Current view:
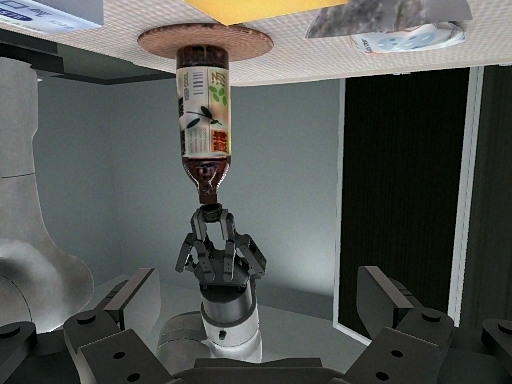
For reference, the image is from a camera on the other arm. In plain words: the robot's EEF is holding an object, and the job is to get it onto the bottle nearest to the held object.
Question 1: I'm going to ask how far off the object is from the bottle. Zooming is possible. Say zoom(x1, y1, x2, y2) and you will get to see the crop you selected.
zoom(160, 170, 260, 270)
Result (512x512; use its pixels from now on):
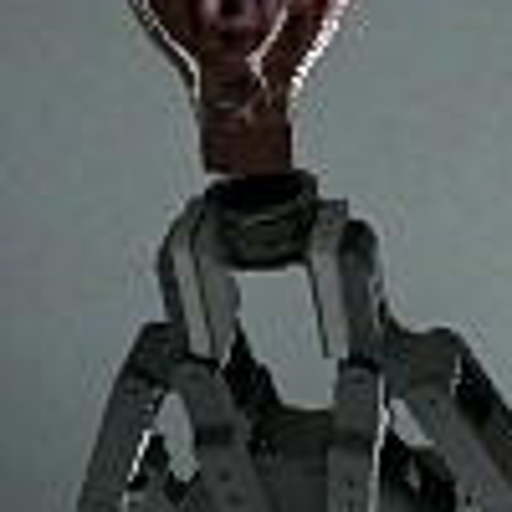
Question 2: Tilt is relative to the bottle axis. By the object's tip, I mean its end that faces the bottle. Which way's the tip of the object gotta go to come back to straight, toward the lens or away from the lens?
Away
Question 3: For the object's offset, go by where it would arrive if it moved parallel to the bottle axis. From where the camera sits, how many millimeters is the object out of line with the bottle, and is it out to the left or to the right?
3 mm, to the right
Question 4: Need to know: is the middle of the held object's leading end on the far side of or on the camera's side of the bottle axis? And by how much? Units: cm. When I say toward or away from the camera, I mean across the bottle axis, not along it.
Hard to tell from this view: somewhere between 1.3 cm to the camera's side and 1.4 cm to the far side. A closer look or another angle would help.
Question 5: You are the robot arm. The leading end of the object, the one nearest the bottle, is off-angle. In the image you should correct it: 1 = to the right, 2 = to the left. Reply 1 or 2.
1
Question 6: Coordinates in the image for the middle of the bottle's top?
(246, 166)
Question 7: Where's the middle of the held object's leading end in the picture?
(260, 190)
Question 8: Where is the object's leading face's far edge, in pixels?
(258, 167)
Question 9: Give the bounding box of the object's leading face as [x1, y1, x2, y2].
[202, 166, 318, 216]
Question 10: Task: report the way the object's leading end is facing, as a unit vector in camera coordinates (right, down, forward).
[-0.07, -0.92, -0.38]
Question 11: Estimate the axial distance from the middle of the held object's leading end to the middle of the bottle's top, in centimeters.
0.7
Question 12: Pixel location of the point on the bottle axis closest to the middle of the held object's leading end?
(247, 191)
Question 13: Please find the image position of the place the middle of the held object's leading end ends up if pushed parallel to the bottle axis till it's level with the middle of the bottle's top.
(259, 165)
